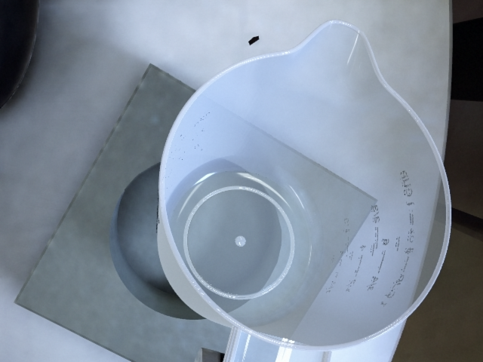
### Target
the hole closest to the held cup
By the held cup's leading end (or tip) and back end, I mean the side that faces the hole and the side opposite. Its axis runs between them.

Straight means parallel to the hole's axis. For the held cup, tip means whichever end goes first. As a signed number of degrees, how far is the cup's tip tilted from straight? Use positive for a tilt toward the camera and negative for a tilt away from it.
-23°

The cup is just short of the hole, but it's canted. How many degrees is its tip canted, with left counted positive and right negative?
+13°

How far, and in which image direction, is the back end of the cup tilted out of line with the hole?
13° to the right

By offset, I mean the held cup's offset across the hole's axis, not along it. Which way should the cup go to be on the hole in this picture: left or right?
left

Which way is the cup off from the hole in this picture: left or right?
right
